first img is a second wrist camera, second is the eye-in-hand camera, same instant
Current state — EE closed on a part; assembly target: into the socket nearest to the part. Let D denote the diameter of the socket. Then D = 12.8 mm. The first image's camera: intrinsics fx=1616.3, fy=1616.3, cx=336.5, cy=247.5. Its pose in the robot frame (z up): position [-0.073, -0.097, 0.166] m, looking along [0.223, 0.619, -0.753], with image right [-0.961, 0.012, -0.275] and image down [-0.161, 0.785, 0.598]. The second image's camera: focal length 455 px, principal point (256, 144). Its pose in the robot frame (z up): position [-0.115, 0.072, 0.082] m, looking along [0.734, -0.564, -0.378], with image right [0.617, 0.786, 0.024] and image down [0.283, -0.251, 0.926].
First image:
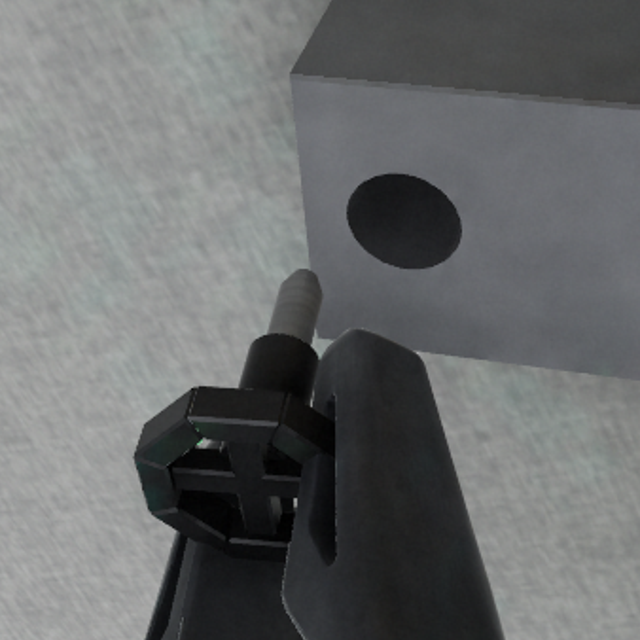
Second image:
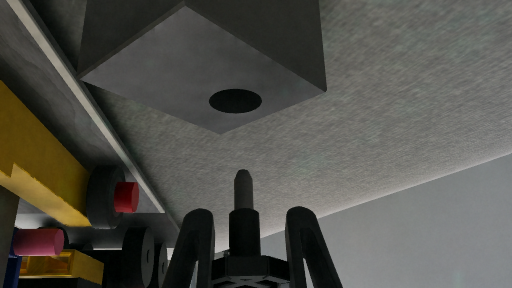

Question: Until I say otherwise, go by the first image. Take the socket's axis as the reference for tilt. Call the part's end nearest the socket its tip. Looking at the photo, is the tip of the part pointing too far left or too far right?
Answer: It's pointing too far left.
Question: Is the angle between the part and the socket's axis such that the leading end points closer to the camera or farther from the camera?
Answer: closer
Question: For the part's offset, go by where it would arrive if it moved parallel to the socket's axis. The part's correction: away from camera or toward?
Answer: Away from the camera.
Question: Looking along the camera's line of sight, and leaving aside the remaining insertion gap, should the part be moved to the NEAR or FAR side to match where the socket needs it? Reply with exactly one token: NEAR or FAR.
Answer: FAR
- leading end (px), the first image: (305, 276)
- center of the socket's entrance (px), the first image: (403, 222)
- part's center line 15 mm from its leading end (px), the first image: (276, 387)
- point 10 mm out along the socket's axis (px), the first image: (380, 279)
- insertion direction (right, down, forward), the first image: [0.28, -0.60, 0.75]
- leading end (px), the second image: (243, 170)
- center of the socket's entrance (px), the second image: (235, 101)
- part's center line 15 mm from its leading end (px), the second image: (244, 230)
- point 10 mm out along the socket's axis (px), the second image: (235, 139)
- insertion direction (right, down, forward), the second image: [-0.02, -0.93, 0.38]
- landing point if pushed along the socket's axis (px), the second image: (242, 114)
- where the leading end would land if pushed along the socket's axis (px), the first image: (346, 189)
